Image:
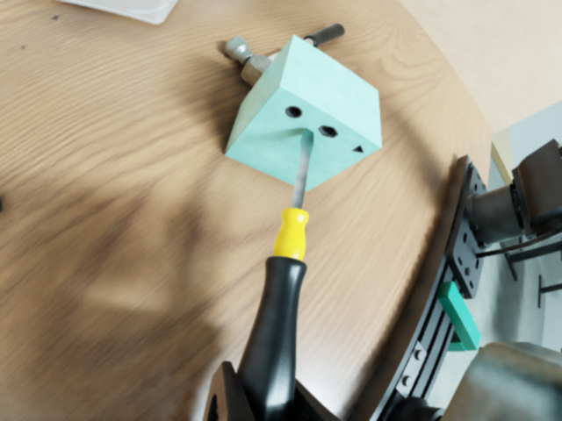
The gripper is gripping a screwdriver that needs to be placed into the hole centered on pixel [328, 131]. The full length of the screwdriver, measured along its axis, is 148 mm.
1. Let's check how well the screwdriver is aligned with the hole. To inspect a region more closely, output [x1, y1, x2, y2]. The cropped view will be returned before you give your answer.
[250, 90, 350, 190]
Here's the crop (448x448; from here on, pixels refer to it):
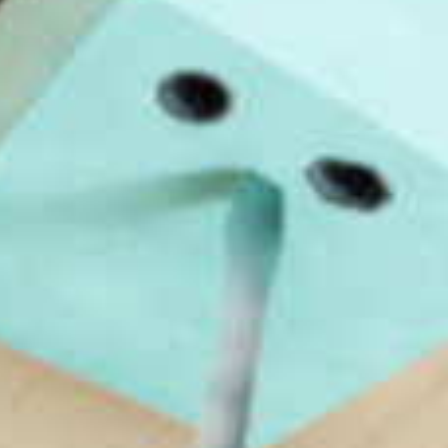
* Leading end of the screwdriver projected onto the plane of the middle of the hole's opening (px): (265, 172)
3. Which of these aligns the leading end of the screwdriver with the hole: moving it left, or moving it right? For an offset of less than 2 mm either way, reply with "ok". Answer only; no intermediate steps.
Right
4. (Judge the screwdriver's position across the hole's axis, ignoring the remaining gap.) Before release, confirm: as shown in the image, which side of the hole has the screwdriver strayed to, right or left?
Left
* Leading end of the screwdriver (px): (264, 179)
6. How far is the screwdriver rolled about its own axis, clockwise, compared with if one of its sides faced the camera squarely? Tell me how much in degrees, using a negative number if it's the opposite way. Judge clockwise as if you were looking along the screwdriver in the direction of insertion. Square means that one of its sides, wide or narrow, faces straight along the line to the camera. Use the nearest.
34.3
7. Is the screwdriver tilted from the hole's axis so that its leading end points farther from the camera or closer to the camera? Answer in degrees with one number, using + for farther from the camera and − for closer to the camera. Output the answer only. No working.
-4.2
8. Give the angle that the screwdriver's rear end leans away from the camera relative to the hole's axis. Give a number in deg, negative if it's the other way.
4.2
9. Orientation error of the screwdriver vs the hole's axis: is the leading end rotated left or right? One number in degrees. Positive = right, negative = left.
1.3
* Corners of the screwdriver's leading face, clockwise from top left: (242, 170), (249, 166), (285, 188), (278, 192)
